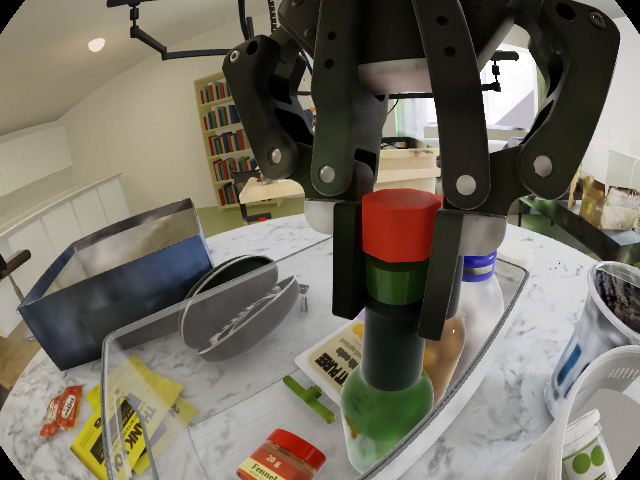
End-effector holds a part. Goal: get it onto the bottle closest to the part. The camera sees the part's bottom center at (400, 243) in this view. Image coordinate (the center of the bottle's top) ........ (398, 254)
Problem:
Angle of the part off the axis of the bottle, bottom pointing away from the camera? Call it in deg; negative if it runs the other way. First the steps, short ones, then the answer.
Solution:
If it were straight, the part would be seen about 63° from end-on
It's seen about 64° from end-on
Its rear end leans 64 - 63 = 1° farther from the camera, so its bottom points closer to the camera
Answer: -1
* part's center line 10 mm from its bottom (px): (400, 212)
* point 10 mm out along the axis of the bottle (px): (398, 223)
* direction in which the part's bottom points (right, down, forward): [0.11, 0.90, 0.42]
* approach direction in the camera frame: [0.12, 0.89, 0.43]
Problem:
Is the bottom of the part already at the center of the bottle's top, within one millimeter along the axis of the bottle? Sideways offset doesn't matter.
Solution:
no
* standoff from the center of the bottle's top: 2.9 mm
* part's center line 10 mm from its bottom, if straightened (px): (400, 212)
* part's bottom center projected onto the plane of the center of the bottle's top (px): (400, 251)
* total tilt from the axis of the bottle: 1 degree
